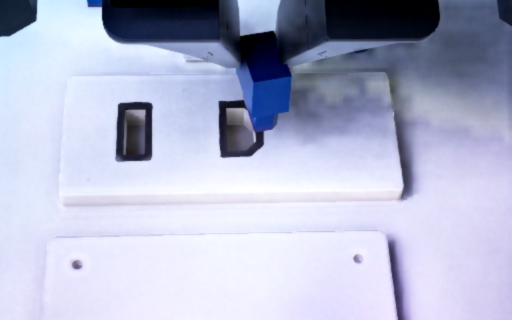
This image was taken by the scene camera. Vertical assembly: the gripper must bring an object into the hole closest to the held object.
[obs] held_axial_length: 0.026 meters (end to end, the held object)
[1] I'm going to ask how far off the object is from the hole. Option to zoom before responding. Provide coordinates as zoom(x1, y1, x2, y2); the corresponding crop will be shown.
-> zoom(130, 0, 350, 220)
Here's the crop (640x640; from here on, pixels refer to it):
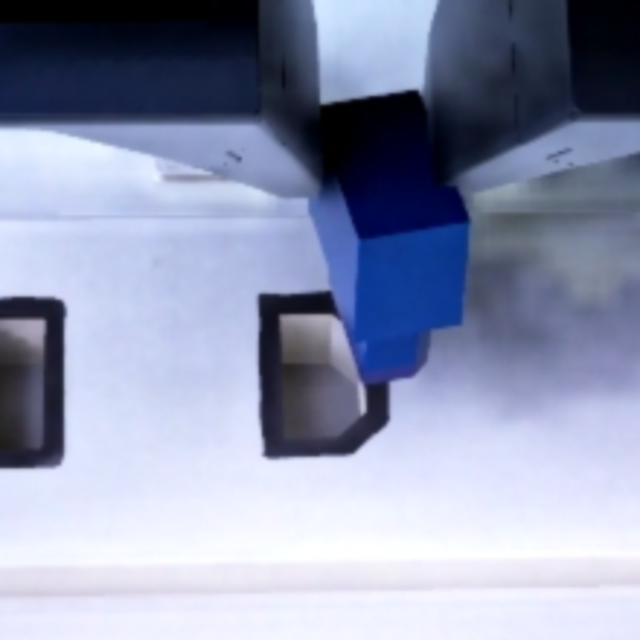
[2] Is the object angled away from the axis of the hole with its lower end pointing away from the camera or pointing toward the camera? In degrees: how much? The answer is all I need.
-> Toward, 8°
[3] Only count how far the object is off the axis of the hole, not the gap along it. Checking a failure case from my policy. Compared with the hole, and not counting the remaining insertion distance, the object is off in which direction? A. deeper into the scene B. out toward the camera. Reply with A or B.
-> B
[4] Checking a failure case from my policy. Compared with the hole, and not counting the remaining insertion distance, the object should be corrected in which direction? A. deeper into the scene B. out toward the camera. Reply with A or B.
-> A
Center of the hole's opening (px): (323, 373)
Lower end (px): (379, 326)
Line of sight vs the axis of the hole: 34°
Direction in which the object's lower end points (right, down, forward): [-0.04, 0.64, 0.77]
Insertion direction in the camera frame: [-0.04, 0.53, 0.85]
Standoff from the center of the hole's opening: 17.9 mm
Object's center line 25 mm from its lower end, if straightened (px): (389, 192)
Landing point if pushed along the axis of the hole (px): (372, 411)
